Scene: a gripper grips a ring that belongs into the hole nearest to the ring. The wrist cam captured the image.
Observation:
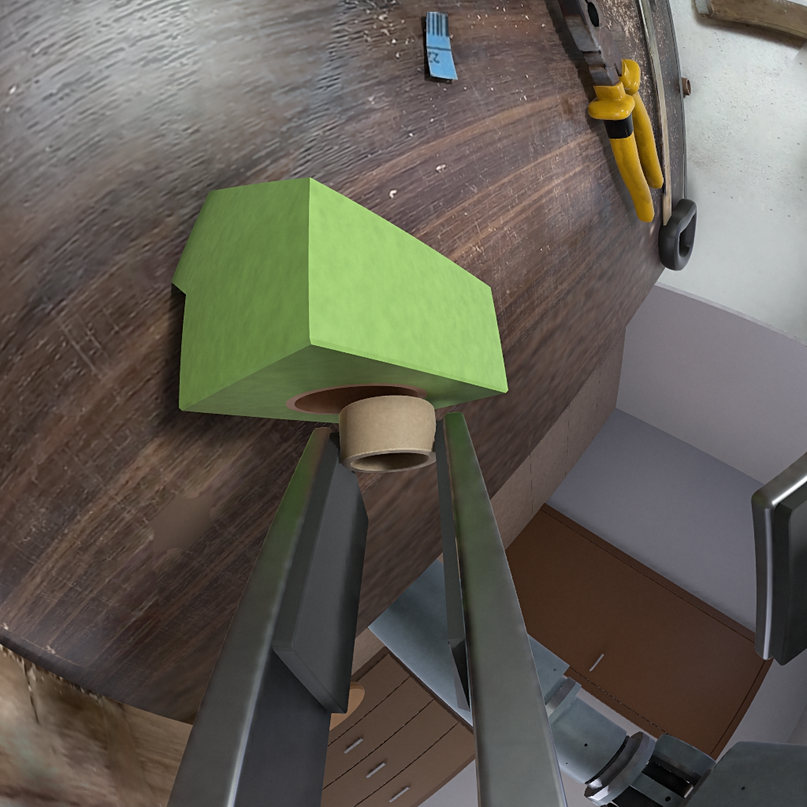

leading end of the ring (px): [386, 413]
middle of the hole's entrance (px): [356, 401]
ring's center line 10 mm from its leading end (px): [390, 458]
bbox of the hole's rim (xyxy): [294, 385, 418, 413]
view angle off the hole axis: 78°
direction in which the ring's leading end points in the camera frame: [-0.09, -0.93, 0.35]
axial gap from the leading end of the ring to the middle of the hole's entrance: 2.2 mm
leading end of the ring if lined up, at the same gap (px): [357, 412]
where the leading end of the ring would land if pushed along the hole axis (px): [385, 402]

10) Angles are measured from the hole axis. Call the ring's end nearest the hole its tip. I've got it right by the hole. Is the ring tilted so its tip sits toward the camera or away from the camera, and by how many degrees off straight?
Tip away from the camera, 10°

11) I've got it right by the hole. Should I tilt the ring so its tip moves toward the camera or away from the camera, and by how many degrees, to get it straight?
Tip toward the camera, 10°

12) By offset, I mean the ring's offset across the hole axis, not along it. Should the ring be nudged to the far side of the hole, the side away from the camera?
No

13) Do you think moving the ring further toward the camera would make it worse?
No
